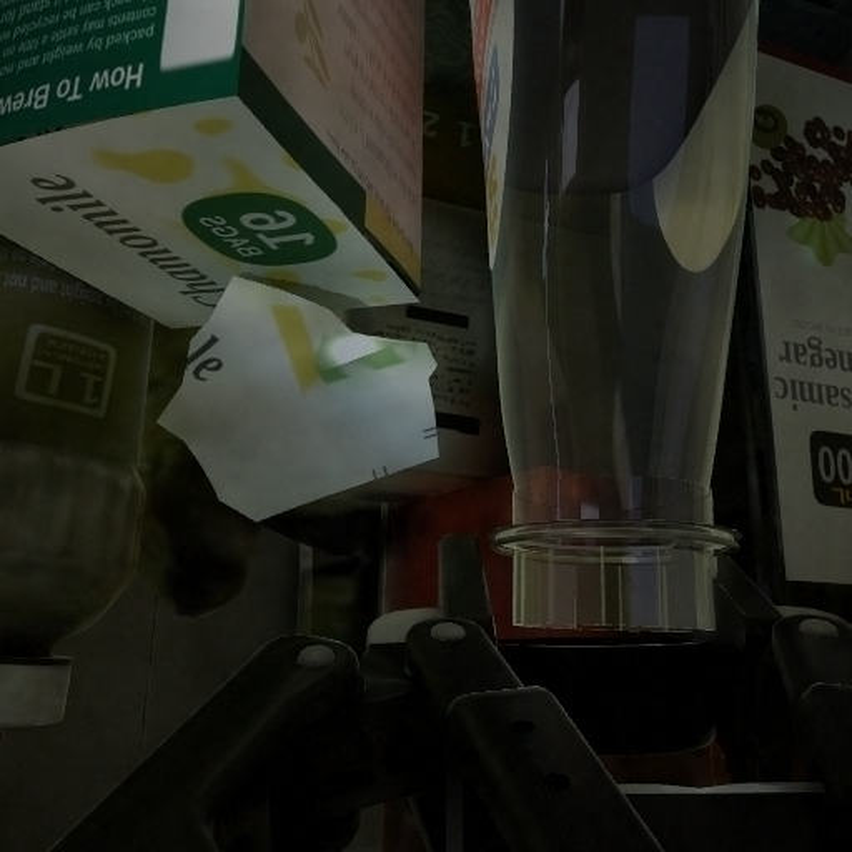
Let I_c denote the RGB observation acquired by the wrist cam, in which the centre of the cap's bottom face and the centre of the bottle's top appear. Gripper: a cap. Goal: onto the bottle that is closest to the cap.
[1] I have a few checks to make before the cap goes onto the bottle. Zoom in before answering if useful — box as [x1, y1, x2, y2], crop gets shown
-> [380, 432, 800, 852]
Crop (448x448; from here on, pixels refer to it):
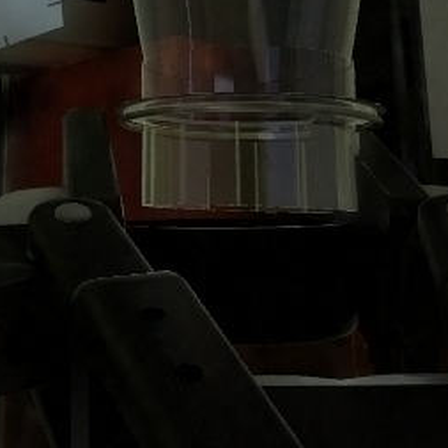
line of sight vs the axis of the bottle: 88.5°
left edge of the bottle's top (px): (140, 205)
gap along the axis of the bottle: 2.2 mm
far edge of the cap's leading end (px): (224, 217)
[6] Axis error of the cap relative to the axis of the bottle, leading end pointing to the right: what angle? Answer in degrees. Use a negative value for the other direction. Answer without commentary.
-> -1.8
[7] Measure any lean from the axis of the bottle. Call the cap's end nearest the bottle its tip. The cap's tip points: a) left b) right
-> a
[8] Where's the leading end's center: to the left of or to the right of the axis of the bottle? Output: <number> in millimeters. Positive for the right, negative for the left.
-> -4.0
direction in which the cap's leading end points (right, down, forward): [-0.01, -0.98, 0.20]
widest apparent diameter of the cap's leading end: 255 px
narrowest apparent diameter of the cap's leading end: 11 px
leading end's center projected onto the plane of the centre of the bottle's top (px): (222, 208)
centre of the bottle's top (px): (248, 208)
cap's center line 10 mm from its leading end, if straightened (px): (223, 286)
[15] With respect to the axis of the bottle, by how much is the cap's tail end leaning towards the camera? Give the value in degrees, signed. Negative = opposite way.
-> -3.0
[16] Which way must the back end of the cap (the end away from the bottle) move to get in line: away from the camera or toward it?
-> Toward it
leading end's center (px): (223, 221)
